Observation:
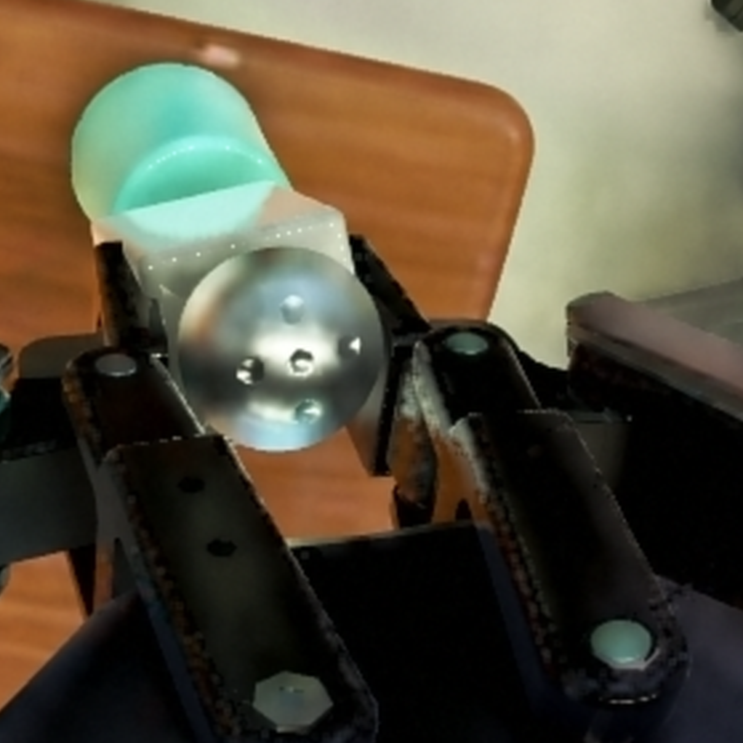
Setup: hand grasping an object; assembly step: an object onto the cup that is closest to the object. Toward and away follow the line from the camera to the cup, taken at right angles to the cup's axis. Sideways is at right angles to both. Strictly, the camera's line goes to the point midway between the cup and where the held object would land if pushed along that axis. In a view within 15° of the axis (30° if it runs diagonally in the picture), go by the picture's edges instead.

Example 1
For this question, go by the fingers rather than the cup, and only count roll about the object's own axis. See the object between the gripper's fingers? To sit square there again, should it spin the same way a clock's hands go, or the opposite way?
It should spin the same way as a clock's hands, by 11.0°.

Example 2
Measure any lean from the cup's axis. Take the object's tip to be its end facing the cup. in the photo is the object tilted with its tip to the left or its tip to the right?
left

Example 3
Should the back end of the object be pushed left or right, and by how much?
Left, 5.8°

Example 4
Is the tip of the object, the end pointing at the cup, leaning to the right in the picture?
No

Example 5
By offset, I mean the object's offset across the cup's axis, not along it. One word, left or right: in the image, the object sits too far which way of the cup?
left

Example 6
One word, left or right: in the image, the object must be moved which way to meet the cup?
right

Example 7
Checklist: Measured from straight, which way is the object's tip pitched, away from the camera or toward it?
The tip is pitched 11.5° away from the camera.

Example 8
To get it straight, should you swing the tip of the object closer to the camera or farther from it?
closer

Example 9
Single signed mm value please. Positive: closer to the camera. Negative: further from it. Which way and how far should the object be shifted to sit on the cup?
4.5

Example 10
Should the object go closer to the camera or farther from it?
Closer
